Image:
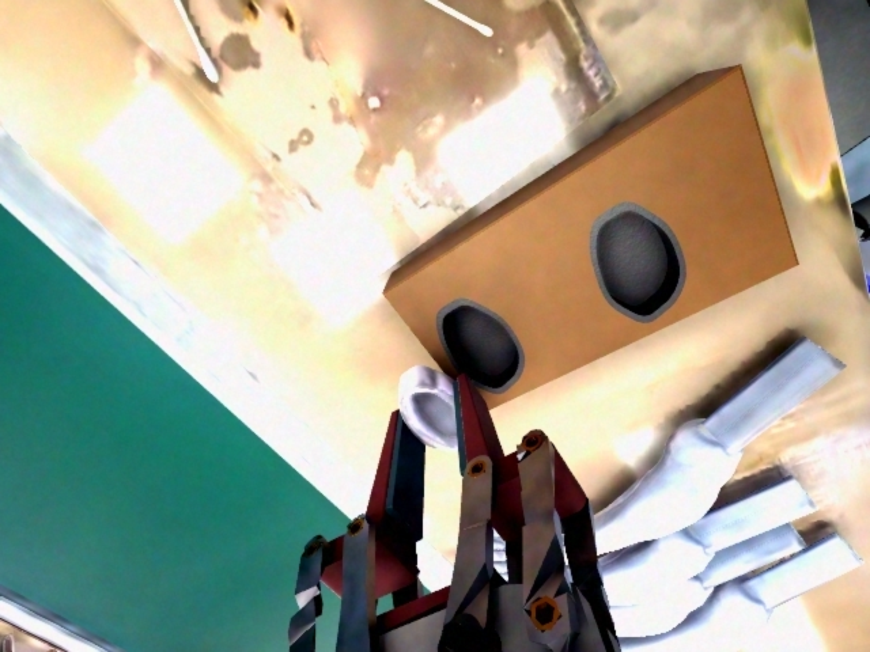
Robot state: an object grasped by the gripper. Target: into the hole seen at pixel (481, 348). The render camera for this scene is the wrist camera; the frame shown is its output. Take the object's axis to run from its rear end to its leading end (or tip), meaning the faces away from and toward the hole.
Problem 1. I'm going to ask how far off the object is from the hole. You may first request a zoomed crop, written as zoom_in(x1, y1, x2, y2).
zoom_in(330, 280, 570, 520)
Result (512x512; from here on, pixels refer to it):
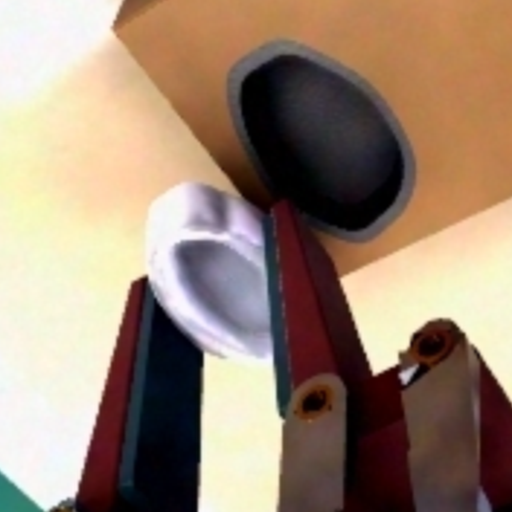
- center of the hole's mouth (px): x=324, y=146
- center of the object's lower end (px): x=227, y=254
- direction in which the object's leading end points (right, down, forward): [-0.09, -0.50, 0.86]
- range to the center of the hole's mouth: 18.8 cm
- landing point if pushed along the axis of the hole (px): x=229, y=239

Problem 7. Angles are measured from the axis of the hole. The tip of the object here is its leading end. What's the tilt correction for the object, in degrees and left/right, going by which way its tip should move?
8° right

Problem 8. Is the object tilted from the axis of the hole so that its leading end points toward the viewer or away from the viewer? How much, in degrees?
toward, 3°

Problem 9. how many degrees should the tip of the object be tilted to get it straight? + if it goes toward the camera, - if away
-3°

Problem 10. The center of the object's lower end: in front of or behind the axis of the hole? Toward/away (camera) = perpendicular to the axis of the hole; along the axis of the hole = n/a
behind

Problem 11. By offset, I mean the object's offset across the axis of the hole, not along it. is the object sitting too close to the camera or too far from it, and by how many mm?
too far from the camera, 27 mm
